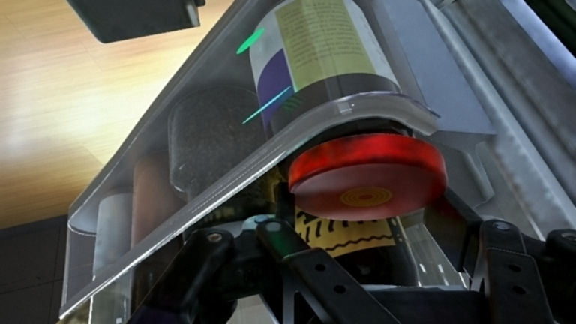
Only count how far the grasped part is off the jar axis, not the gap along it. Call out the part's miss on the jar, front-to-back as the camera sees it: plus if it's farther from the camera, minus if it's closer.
-6.2 mm

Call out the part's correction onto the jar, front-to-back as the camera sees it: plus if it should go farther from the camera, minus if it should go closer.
+6.2 mm

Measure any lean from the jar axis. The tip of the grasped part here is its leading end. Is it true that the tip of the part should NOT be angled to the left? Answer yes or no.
no

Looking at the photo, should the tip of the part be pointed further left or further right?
It should be pointed further left.

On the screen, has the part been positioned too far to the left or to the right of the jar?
It has been positioned too far to the right.

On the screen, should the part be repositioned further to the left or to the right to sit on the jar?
It should be repositioned further to the left.
